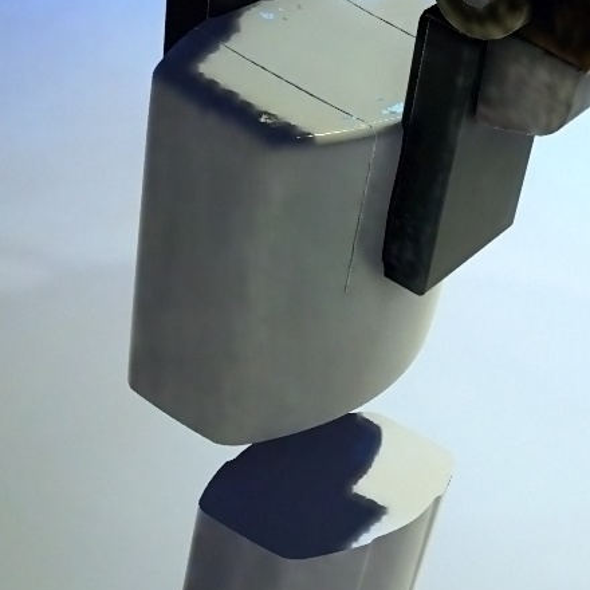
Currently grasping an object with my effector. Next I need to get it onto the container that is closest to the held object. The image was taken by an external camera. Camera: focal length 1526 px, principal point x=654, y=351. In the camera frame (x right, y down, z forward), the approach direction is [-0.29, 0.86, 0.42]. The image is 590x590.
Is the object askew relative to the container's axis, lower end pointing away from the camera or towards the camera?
away
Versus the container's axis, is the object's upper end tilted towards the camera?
yes
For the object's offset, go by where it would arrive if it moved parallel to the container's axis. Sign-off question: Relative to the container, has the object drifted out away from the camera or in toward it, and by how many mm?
Out away from the camera, 6.0 mm
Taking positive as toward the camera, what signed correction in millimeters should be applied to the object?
+6.0 mm
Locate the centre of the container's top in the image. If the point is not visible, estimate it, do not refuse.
x=336, y=478
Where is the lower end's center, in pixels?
x=291, y=341
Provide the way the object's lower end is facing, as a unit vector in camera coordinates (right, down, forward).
[-0.28, 0.77, 0.57]
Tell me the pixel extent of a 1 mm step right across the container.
7.4
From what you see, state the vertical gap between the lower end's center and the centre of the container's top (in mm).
15.9
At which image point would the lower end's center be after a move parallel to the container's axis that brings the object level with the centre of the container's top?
x=269, y=440
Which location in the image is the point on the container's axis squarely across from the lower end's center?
x=361, y=379
